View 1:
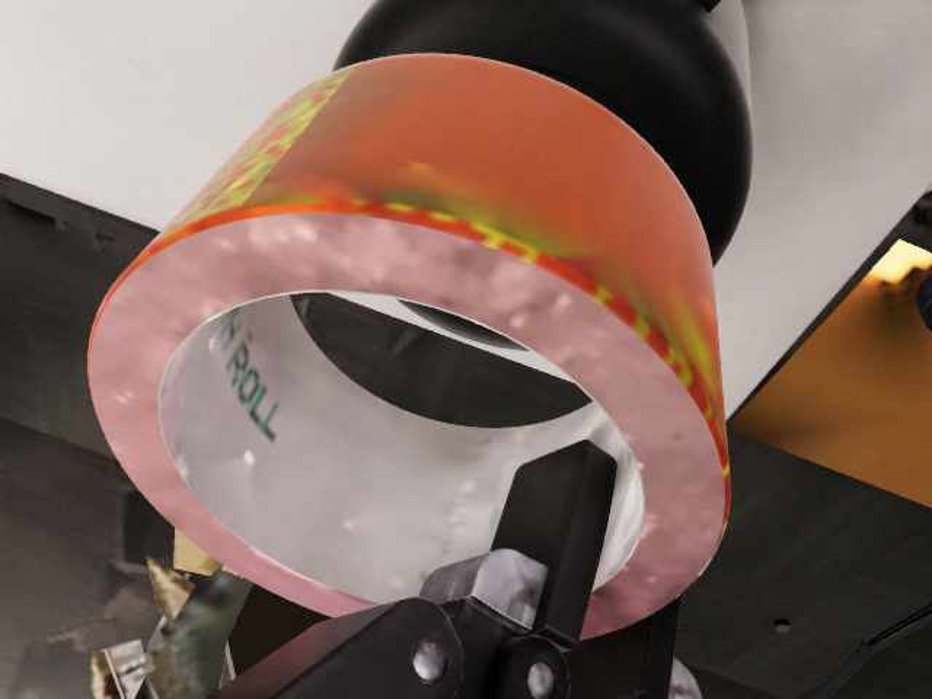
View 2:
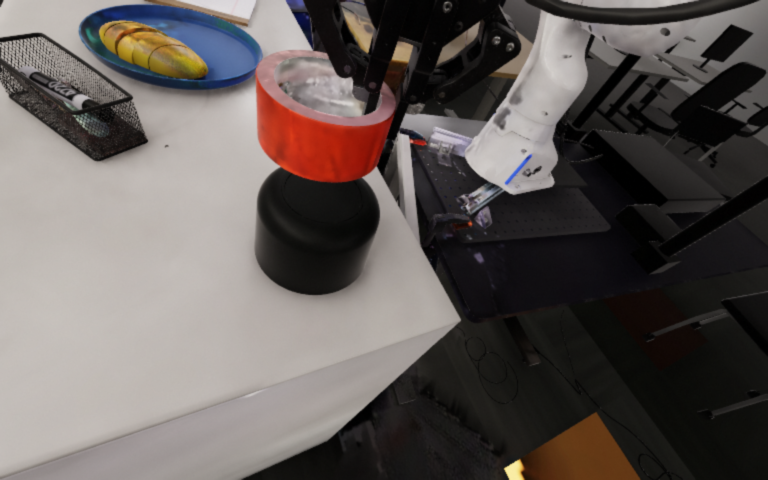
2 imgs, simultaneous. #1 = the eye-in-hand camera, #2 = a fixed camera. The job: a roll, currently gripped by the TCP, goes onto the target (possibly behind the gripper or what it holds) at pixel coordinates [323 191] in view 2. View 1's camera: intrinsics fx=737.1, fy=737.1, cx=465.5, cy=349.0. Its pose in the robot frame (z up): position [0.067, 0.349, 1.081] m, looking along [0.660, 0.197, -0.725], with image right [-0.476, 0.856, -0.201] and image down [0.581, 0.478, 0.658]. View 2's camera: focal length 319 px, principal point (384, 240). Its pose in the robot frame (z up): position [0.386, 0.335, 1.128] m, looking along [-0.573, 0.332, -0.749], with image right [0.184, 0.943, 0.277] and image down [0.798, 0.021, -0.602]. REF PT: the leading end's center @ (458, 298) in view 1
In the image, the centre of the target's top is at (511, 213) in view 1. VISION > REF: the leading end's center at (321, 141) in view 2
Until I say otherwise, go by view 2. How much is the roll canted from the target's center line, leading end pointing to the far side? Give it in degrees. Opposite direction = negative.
-1

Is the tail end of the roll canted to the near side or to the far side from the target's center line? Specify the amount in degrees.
1° to the far side

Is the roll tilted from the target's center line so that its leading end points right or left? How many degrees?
0°

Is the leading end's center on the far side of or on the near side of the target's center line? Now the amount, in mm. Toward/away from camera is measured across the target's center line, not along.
5.3 mm to the far side
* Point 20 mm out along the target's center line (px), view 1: (499, 256)
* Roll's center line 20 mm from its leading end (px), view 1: (436, 364)
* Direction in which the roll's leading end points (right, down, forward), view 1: [0.20, -0.65, 0.73]
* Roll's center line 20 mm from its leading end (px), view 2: (324, 120)
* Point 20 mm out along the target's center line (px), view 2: (326, 175)
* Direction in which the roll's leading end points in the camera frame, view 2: [-0.27, 0.61, 0.74]
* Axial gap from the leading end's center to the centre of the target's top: 50.0 mm
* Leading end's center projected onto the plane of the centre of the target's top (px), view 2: (314, 185)
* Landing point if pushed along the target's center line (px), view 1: (500, 178)

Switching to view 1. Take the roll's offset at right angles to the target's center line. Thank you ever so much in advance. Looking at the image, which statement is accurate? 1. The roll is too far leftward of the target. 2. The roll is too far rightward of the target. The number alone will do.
1

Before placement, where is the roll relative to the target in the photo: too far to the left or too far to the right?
It's too far to the left.
